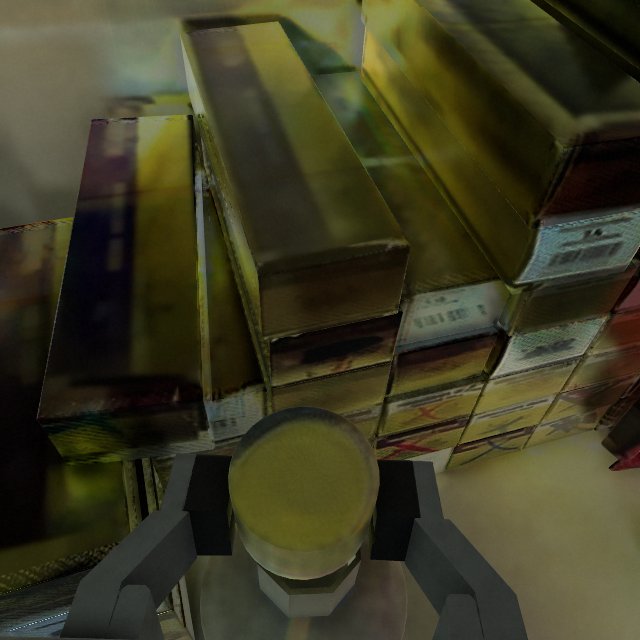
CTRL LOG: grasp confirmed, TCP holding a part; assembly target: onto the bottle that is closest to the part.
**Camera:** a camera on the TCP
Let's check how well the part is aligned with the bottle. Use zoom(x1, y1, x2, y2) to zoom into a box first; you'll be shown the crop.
zoom(180, 370, 420, 610)
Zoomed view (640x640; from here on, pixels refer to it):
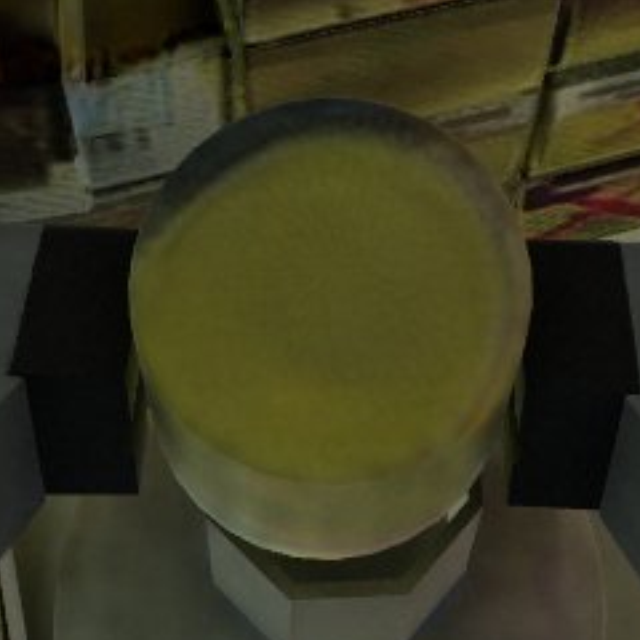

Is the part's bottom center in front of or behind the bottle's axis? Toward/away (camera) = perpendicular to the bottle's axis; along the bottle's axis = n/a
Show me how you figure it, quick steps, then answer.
Bottom at (328, 373), bottle at (342, 453)
Gap along the axis ≈ 7.2 mm
Pushed straight on, it lands at (326, 402)
Its miss has a component of 49.2 px away from the viewer
Scale that way ≈ 10.19 px/mm
Offset = 49.2 / 10.19 = 4.8 mm
Final answer: behind

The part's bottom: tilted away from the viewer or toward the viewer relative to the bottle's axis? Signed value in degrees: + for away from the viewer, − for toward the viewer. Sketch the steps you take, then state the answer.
If it were straight, the part would be seen about 23° from end-on
It's seen about 19° from end-on
Its back end leans 23 - 19 = 4° toward the viewer, so its bottom points away from the viewer
Final answer: 4
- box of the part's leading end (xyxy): [150, 209, 504, 563]
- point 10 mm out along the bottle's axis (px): (345, 413)
